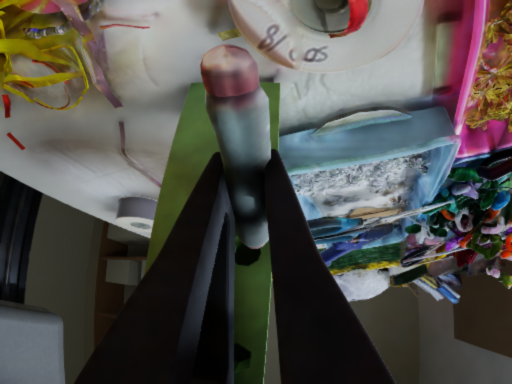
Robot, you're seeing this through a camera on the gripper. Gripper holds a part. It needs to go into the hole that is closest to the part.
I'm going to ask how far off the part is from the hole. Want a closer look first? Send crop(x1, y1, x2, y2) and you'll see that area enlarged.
crop(200, 160, 320, 280)
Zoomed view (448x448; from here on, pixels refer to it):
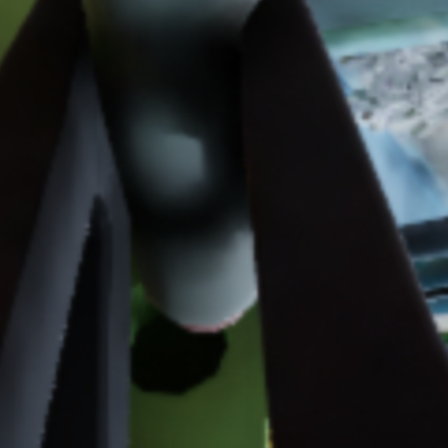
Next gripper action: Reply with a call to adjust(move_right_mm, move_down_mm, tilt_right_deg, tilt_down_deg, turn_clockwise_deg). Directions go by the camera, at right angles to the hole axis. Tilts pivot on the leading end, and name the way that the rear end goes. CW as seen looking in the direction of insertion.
adjust(-4.1, 2.8, 2, 14, 0)
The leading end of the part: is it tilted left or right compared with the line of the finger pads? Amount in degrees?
0°
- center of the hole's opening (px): (167, 334)
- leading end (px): (207, 306)
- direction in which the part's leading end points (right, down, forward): [0.07, 0.61, 0.79]
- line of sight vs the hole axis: 12°
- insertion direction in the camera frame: [0.04, 0.40, 0.92]
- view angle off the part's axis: 26°
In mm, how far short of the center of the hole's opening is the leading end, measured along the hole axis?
Can't tell exactly from nearly end-on: about 0 to 7 mm. A side view would help.
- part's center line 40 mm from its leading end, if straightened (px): (183, 165)
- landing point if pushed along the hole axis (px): (208, 307)
